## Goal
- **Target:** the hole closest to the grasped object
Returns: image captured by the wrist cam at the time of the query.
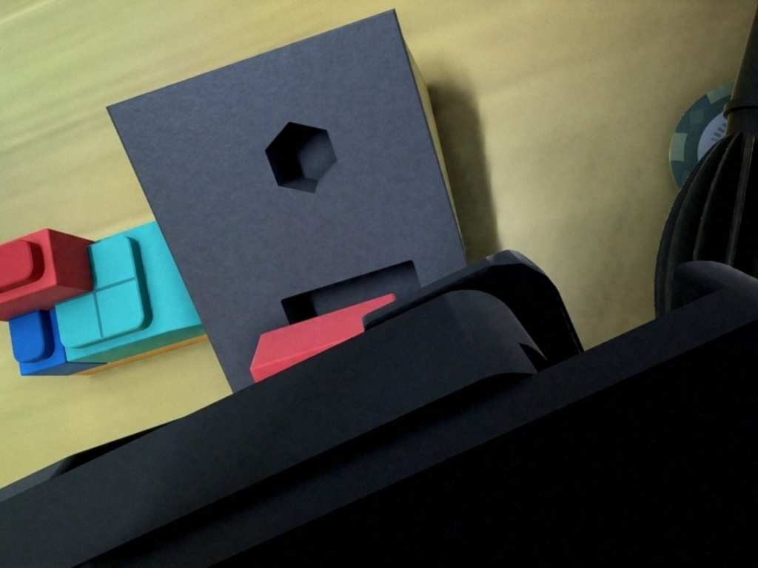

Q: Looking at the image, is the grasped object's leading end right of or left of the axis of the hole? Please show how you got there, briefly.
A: Leading end at (337, 344), hole at (356, 310)
Gap along the axis ≈ 8.3 mm
Pushed straight in, it lands at (338, 329)
Its miss has a component of 16.5 px left
Scale that way ≈ 4.22 px/mm
Offset = 16.5 / 4.22 = 3.9 mm
Final answer: left
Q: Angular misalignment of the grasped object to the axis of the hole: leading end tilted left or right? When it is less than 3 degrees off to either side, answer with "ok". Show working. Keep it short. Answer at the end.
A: Leading end at (337, 344)
10 mm back along its center line: (337, 361)
If it were straight, that would be at (335, 364)
The difference has a component of 1.2 px right
At about 4.69 px/mm, that's 1.2 / 4.69 = 0.3 mm
Its tail end leans asin(0.3 / 10) = 2° that way, so its leading end points left
Final answer: ok
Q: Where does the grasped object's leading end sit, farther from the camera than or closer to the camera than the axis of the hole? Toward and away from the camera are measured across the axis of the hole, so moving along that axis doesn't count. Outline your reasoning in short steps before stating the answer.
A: Leading end at (337, 344), hole at (356, 310)
Gap along the axis ≈ 8.3 mm
Pushed straight in, it lands at (338, 329)
Its miss has a component of 19.7 px farther from the camera
Scale that way ≈ 3.87 px/mm
Offset = 19.7 / 3.87 = 5.1 mm
Final answer: farther
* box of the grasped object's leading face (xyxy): [260, 292, 413, 394]
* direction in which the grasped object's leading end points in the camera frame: [-0.05, -0.28, 0.96]
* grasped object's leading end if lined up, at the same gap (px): (356, 324)
